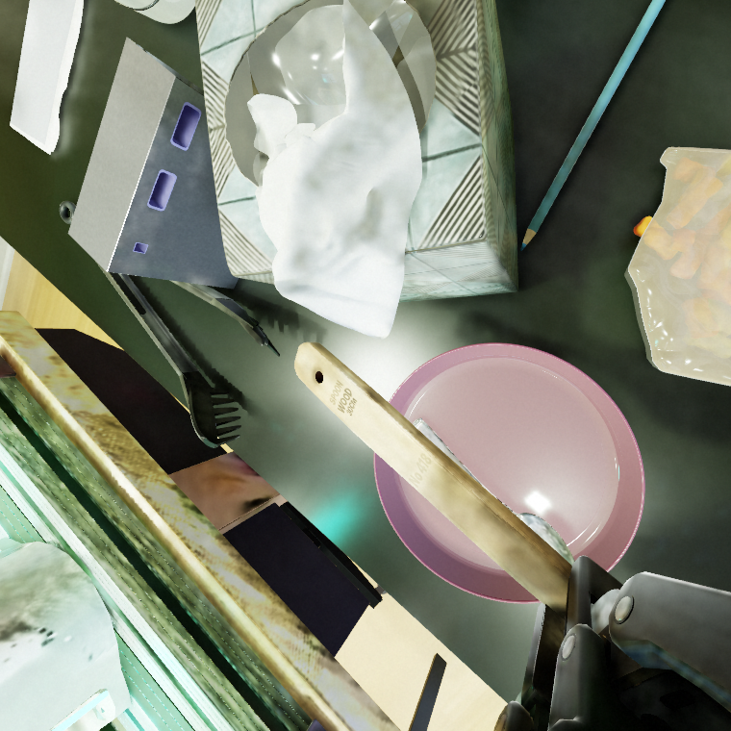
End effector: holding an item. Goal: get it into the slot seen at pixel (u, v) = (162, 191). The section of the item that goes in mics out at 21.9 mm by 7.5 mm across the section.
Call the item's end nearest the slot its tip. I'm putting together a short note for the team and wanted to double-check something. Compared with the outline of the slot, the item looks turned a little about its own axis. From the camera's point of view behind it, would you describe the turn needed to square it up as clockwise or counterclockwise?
Clockwise

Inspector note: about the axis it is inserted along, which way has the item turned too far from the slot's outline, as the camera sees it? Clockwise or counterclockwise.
counterclockwise

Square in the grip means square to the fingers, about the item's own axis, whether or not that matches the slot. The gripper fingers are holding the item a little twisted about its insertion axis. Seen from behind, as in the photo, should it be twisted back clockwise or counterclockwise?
Clockwise

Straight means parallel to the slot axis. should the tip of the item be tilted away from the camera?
no

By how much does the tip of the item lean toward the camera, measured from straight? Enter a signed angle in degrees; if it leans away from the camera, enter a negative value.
-15°

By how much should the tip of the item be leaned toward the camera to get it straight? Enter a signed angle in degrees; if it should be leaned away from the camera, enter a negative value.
15°

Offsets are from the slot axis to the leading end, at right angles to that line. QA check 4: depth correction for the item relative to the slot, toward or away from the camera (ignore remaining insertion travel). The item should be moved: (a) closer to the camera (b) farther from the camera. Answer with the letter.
b

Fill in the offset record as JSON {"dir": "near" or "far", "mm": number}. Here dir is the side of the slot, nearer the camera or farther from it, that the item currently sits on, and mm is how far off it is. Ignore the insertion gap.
{"dir": "near", "mm": 14.0}

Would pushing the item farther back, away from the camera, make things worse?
No
